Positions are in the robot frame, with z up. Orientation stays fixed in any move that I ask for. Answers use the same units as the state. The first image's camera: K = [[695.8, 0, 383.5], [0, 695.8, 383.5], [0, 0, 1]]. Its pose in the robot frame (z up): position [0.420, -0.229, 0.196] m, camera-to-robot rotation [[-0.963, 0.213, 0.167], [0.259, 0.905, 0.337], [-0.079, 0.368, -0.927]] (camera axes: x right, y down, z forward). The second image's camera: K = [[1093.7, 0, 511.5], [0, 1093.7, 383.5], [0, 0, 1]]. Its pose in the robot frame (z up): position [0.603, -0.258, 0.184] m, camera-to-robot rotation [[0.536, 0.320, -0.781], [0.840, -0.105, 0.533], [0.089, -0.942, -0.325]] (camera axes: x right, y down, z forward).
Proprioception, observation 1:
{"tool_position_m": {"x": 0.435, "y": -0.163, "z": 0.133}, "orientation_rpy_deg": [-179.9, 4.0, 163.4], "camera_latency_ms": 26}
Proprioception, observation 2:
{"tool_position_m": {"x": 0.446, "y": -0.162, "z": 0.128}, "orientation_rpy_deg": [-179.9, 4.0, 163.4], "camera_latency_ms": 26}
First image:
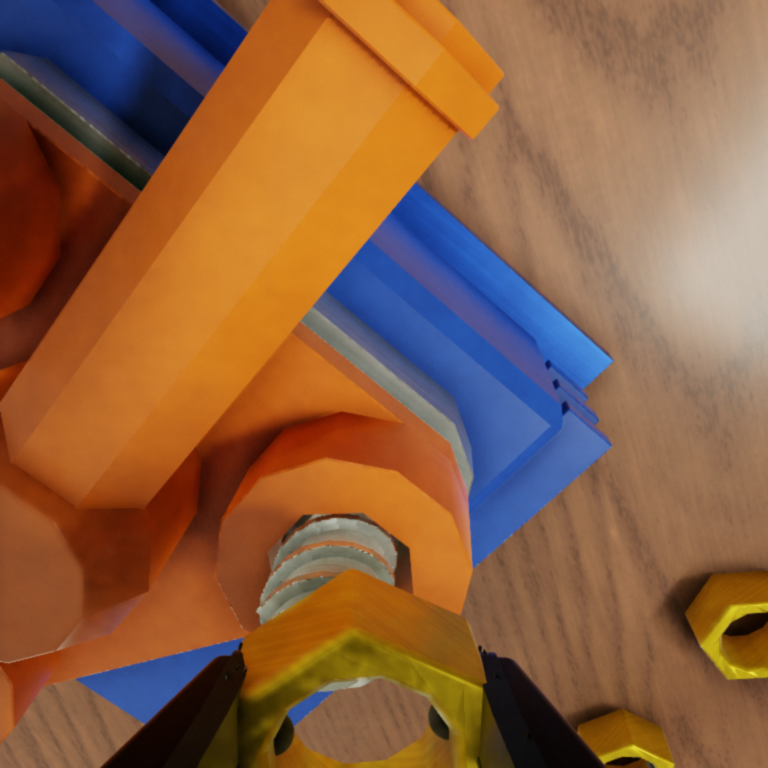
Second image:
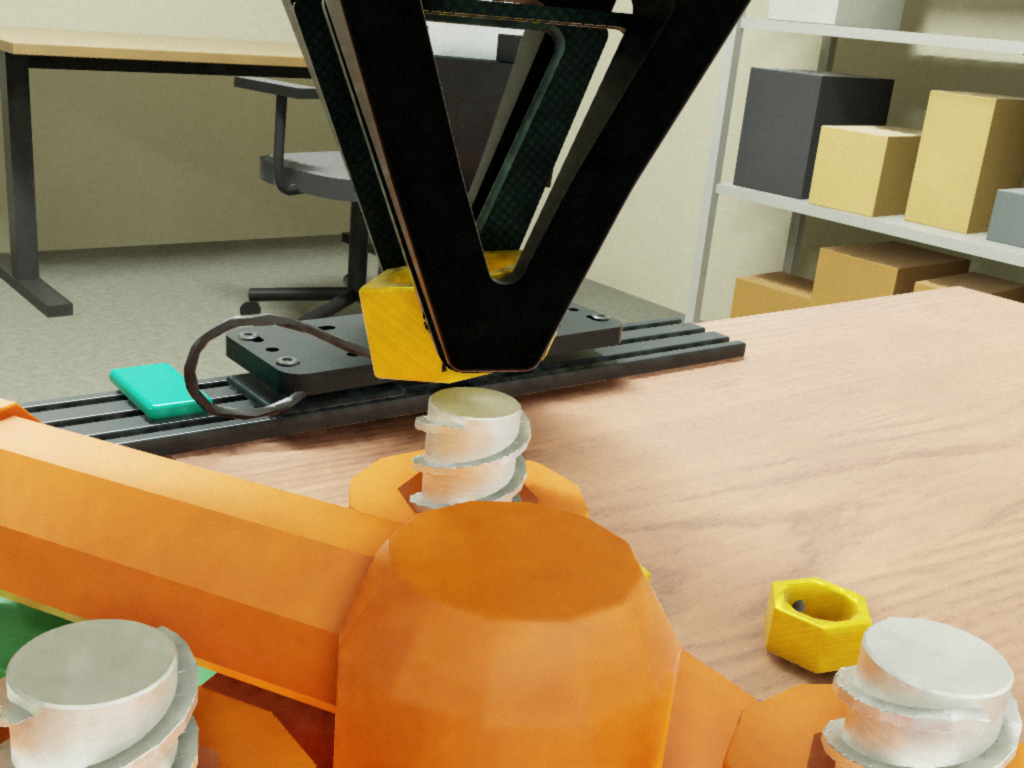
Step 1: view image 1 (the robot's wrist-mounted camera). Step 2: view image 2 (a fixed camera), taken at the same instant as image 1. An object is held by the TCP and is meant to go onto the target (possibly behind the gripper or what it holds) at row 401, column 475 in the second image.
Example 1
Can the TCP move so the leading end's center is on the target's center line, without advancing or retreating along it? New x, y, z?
{"x": 0.452, "y": -0.164, "z": 0.128}

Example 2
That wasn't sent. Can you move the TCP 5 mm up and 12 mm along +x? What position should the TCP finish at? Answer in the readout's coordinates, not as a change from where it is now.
{"x": 0.458, "y": -0.162, "z": 0.133}

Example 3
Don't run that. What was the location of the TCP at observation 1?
{"x": 0.435, "y": -0.163, "z": 0.133}

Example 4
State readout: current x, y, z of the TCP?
{"x": 0.446, "y": -0.162, "z": 0.128}
